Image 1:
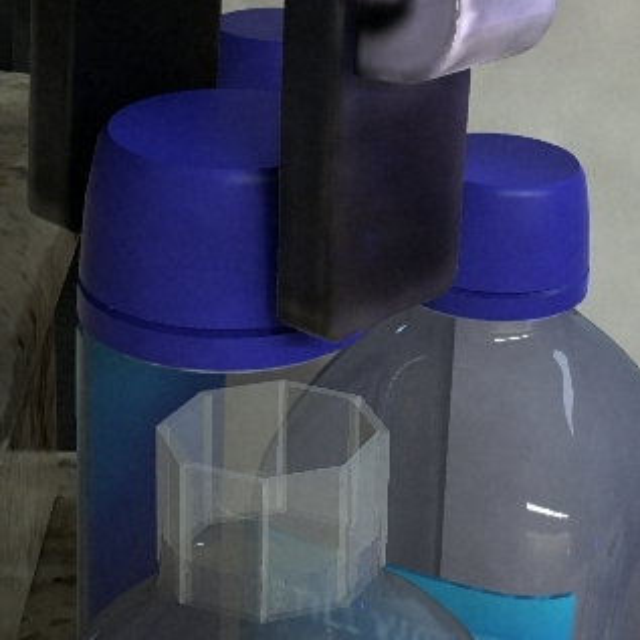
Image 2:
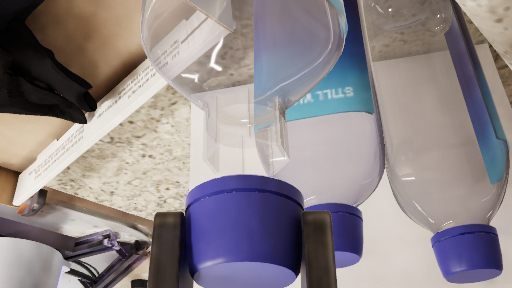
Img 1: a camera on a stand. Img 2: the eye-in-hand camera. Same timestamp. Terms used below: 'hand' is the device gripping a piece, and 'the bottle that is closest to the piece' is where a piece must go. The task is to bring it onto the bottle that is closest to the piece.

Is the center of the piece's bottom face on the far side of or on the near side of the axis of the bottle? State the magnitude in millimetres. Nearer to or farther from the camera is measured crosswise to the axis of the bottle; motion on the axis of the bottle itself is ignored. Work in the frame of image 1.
6 mm to the near side

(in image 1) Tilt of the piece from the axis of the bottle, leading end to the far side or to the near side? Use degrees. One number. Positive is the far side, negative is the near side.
1.3
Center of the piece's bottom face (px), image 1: (229, 313)
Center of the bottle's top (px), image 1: (273, 428)
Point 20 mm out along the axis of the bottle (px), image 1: (276, 266)
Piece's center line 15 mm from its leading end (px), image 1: (230, 184)
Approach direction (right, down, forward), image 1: [-0.07, 0.95, 0.32]
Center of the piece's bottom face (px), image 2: (244, 200)
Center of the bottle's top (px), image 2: (246, 160)
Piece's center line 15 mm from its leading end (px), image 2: (244, 253)
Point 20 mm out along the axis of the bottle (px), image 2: (248, 222)
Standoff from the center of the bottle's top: 17 mm
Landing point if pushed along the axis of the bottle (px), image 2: (243, 147)
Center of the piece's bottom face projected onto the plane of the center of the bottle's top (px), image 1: (228, 453)

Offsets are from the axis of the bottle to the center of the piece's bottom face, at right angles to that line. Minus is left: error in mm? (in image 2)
-1 mm

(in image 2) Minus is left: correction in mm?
1 mm
